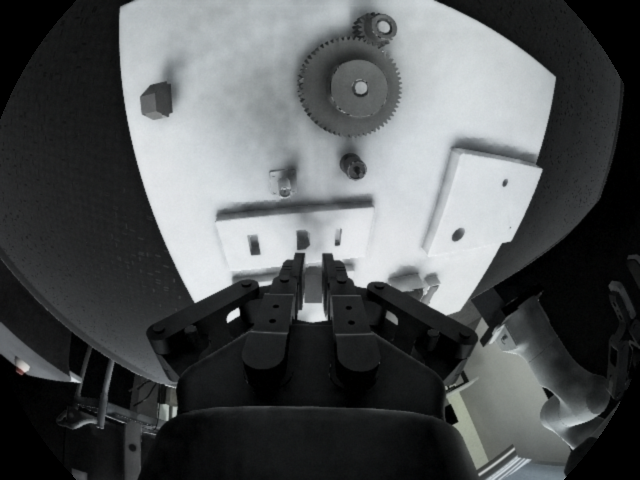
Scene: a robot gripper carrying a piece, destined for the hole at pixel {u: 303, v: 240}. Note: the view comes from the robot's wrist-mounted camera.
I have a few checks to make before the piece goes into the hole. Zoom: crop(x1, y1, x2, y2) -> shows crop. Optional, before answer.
crop(230, 210, 370, 350)
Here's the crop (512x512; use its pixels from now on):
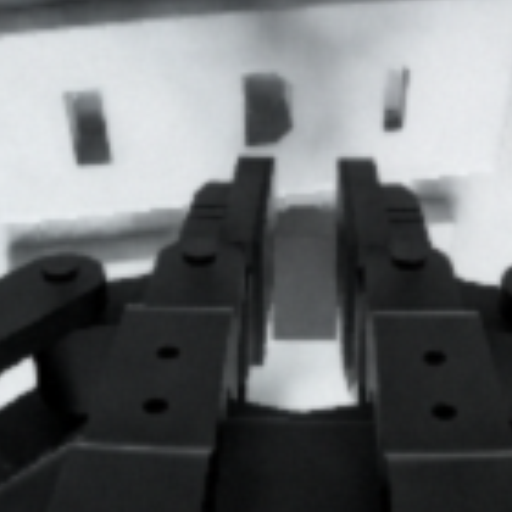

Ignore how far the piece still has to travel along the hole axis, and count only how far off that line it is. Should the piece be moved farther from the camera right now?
No

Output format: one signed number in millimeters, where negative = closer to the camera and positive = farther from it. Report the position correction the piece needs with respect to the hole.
-26

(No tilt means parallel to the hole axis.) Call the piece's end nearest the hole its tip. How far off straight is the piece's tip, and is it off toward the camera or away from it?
28°, away from the camera

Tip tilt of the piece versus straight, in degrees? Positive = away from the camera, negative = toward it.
+28°

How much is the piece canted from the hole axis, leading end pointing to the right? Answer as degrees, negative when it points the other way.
5

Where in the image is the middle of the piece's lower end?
(305, 242)

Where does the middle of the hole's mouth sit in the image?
(268, 110)

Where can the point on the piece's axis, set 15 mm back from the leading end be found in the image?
(305, 268)

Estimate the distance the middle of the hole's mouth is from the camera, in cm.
17.7 cm

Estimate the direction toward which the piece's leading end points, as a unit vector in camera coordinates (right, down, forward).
[-0.01, -0.19, 0.98]

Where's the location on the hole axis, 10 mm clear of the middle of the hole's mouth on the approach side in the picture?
(276, 140)

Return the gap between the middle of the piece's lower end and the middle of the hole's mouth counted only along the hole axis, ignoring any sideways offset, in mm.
15 mm

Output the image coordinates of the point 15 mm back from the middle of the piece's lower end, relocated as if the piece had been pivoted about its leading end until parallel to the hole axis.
(319, 296)

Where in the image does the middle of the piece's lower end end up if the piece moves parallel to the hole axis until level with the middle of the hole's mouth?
(294, 196)

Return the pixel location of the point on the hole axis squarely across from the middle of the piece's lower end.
(279, 156)
